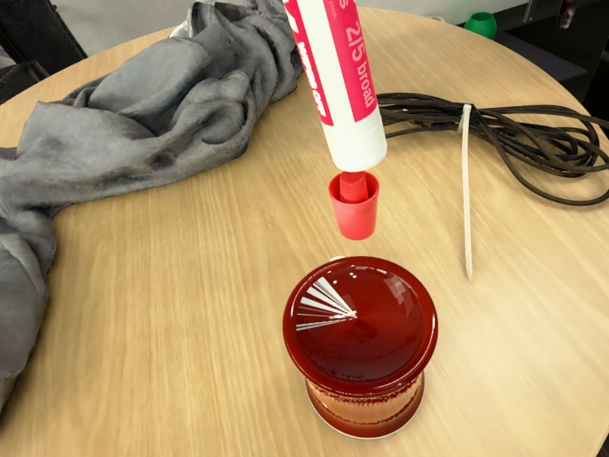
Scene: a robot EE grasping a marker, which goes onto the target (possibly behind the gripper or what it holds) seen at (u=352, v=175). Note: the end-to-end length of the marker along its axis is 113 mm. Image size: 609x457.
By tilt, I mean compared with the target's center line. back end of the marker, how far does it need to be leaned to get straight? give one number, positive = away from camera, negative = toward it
-5°

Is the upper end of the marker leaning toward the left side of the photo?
Yes

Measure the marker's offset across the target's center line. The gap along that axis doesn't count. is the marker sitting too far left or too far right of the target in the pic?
too far right

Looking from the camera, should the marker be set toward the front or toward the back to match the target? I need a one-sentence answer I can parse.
It should be set toward the back.

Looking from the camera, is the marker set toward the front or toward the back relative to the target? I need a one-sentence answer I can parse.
It is set toward the front.

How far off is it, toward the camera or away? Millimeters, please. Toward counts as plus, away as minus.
+1.4 mm
